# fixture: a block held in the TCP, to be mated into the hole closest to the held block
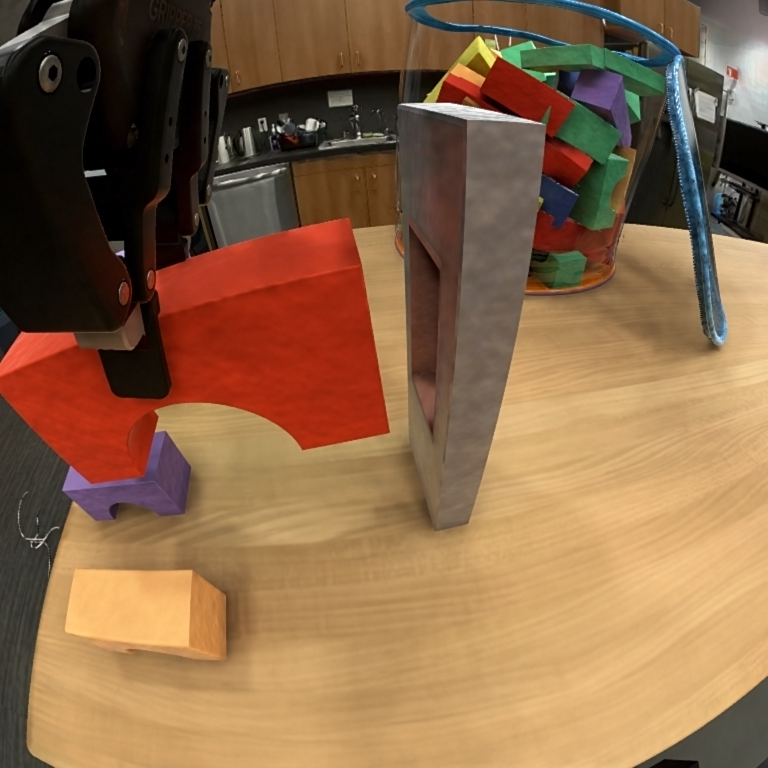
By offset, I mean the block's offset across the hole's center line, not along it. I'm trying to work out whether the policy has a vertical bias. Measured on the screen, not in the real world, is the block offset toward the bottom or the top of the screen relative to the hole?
Top
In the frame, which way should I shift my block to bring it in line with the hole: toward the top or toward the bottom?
bottom
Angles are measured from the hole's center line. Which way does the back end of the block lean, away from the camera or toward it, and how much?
Away from the camera, 2.4 degrees.
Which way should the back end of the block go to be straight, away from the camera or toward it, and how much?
Toward the camera, 2.4 degrees.
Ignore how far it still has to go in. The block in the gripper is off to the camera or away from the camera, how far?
To the camera, 4.1 mm.
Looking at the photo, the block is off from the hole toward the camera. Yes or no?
Yes
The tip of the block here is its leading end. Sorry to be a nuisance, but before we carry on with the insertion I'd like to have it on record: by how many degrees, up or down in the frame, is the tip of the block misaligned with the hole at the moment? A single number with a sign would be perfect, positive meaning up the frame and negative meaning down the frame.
+2.3°
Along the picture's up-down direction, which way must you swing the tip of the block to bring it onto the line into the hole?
Downward
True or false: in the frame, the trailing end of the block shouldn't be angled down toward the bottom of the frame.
True
